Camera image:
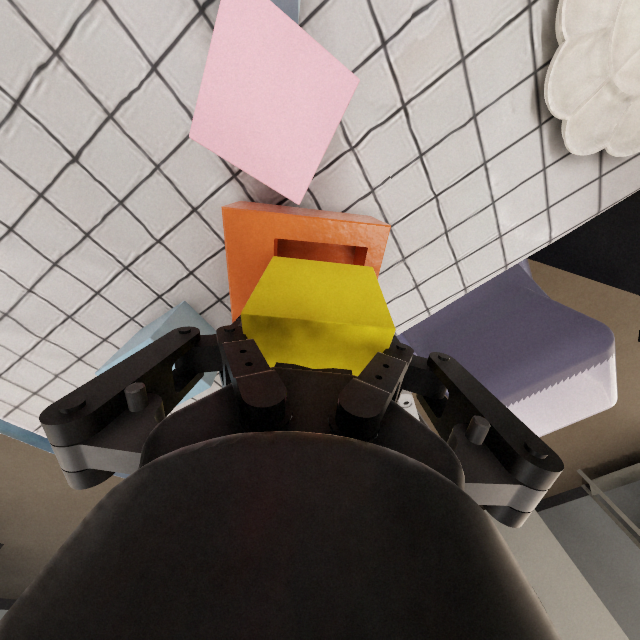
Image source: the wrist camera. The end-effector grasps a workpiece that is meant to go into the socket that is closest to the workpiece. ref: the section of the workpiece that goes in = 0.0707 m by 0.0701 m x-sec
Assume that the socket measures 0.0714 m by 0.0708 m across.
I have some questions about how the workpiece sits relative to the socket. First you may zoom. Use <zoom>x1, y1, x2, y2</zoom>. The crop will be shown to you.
<zoom>200, 160, 430, 390</zoom>
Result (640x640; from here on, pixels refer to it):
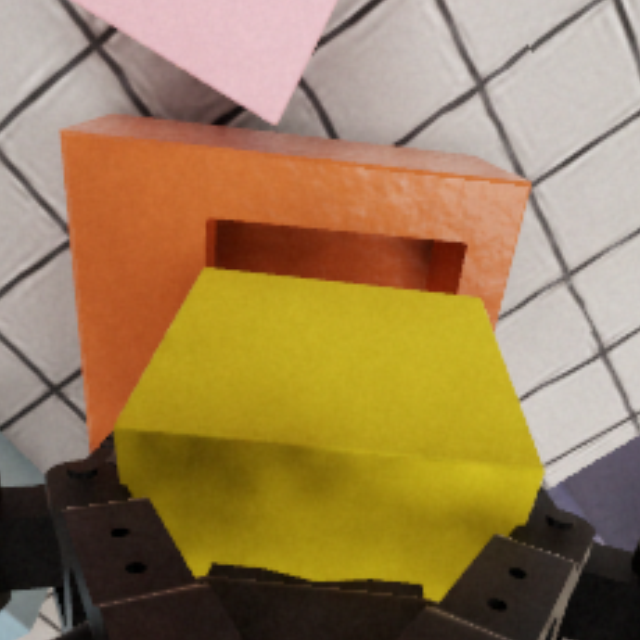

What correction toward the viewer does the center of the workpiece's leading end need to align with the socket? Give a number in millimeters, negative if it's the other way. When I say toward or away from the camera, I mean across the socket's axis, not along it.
7.5

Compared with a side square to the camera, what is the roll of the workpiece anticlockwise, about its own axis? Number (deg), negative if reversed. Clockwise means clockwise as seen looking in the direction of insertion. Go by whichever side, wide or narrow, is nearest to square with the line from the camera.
-1

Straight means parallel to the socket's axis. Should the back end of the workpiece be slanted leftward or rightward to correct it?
It should be slanted rightward.

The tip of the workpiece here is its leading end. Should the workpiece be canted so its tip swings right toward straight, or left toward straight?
Left

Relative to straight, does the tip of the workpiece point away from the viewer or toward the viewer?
toward

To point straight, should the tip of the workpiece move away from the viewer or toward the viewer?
away

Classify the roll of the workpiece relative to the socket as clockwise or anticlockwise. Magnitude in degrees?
anticlockwise, 1°
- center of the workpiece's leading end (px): (330, 398)
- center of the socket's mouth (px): (326, 352)
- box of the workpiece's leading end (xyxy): [202, 265, 482, 503]
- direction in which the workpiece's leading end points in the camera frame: [0.04, -0.59, 0.81]
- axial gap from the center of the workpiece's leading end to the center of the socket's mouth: 15.1 mm
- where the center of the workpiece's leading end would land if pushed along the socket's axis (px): (326, 376)
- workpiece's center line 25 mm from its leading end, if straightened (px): (337, 443)
